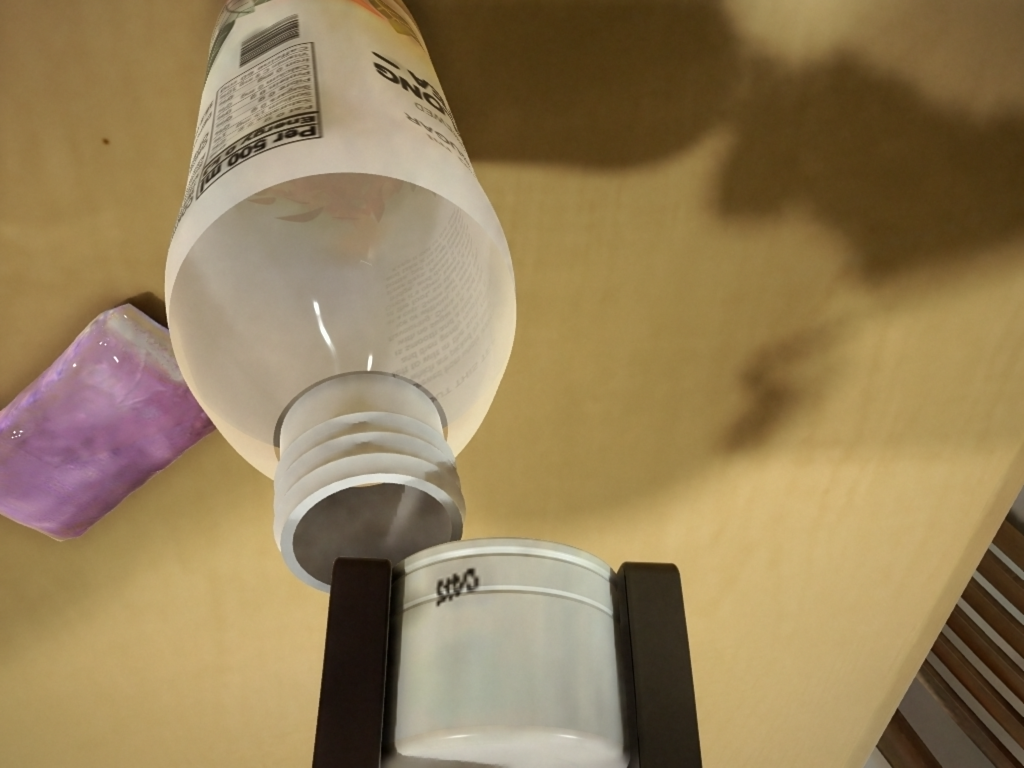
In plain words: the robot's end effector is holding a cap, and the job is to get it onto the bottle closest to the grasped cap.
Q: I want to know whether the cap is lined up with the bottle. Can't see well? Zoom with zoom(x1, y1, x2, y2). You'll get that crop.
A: zoom(250, 178, 840, 768)
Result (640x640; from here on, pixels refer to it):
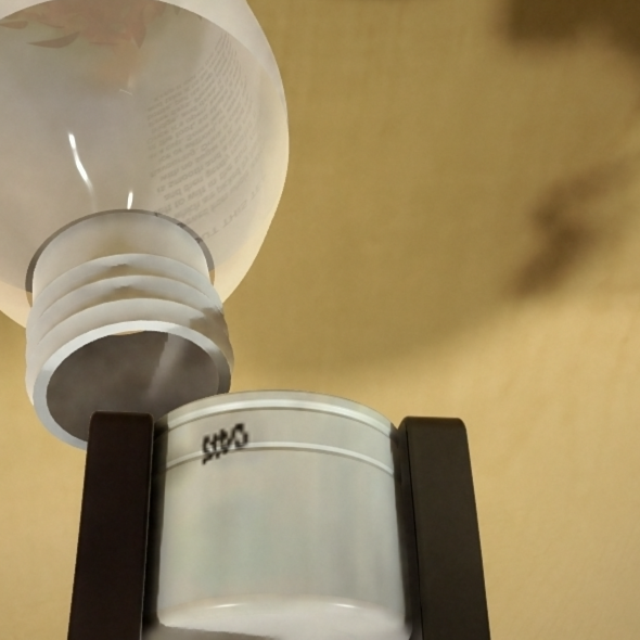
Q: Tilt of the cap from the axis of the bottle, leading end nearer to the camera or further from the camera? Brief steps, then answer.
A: If it were straight, the cap would be seen about 53° from end-on
It's seen about 66° from end-on
Its back end leans 66 - 53 = 13° further from the camera, so its leading end points nearer to the camera
Answer: Nearer
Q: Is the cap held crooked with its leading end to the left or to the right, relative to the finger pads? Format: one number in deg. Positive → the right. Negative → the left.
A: 0
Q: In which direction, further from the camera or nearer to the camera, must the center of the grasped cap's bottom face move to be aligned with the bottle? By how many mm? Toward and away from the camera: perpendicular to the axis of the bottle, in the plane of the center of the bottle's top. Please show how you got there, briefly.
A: Leading end at [272, 446], bottle at [134, 391]
Gap along the axis ≈ 9.0 mm
Pushed straight on, it lands at [259, 392]
Its miss has a component of 25.9 px further from the camera
Scale that way ≈ 5.09 px/mm
Offset = 25.9 / 5.09 = 5.1 mm
Answer: 5.1 mm nearer
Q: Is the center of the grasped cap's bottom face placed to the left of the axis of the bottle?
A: No
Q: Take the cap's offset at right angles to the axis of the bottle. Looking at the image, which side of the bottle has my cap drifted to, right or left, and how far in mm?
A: Right, 15.9 mm
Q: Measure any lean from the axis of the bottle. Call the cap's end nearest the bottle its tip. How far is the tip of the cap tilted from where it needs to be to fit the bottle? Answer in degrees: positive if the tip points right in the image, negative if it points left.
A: +12°
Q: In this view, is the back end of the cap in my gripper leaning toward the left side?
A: Yes
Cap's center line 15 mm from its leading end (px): [273, 568]
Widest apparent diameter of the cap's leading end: 258 px
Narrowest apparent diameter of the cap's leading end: 107 px
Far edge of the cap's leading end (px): [280, 494]
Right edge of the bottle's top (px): [231, 372]
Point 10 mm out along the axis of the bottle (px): [141, 455]
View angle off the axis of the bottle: 48°
